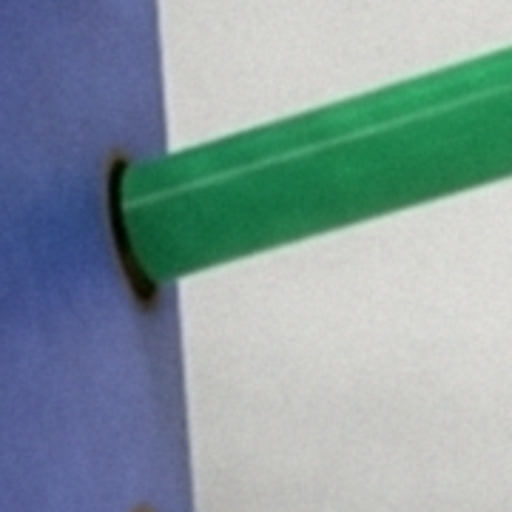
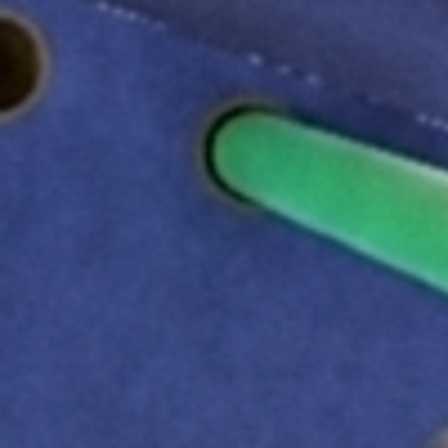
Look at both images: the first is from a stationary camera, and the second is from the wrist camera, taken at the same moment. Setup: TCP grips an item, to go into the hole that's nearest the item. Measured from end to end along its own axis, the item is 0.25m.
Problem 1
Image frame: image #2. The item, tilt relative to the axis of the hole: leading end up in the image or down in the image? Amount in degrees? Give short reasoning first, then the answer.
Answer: Leading end at (256, 154)
50 mm back along its center line: (398, 211)
If it were straight, that would be at (418, 160)
The difference has a component of 51.1 px down in the image
At about 12.71 px/mm, that's 51.1 / 12.71 = 4.0 mm
Its rear end leans asin(4.0 / 50) = 5° that way, so its leading end points up in the image
=> 5 degrees up

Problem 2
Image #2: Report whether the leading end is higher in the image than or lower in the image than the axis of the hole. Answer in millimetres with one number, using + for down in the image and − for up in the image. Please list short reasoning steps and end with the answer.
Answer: Leading end at (256, 154), hole at (255, 154)
Gap along the axis ≈ 1.1 mm
Pushed straight in, it lands at (253, 154)
Its miss has a component of 0.0 px down in the image
Scale that way ≈ 10.37 px/mm
Offset = 0.0 / 10.37 = 0.0 mm
=> 0.0

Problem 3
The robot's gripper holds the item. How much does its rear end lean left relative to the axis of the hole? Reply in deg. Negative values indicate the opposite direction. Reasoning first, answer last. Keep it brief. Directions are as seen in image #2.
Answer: Leading end at (256, 154)
50 mm back along its center line: (398, 211)
If it were straight, that would be at (418, 160)
The difference has a component of 18.7 px left
At about 11.97 px/mm, that's 18.7 / 11.97 = 1.6 mm
Its rear end leans asin(1.6 / 50) = 2° that way, so its leading end points right
=> 2
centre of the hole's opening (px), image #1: (133, 230)
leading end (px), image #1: (147, 224)
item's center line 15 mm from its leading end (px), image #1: (348, 165)
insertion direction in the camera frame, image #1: [-0.96, 0.21, 0.21]
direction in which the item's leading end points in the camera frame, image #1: [-0.93, 0.24, 0.28]
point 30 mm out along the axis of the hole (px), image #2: (343, 157)
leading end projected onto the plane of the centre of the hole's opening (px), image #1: (133, 228)

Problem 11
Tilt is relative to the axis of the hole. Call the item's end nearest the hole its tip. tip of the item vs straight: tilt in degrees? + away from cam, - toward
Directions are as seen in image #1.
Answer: +4°
